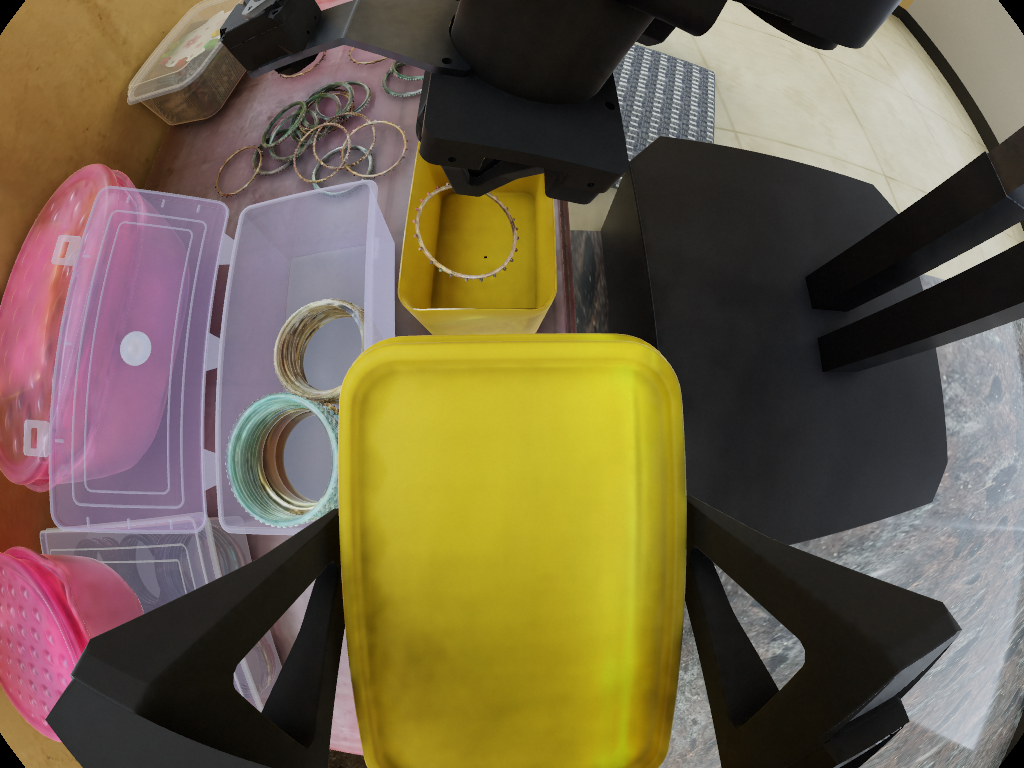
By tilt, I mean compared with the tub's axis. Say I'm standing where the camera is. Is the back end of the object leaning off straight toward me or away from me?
Toward
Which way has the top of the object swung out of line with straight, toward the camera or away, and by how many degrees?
Toward the camera, 7°
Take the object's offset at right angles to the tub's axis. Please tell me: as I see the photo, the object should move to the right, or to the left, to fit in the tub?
To the right
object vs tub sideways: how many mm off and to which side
8.6 mm, left
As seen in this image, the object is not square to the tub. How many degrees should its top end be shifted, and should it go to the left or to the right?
23 degrees, to the left
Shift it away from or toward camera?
Away
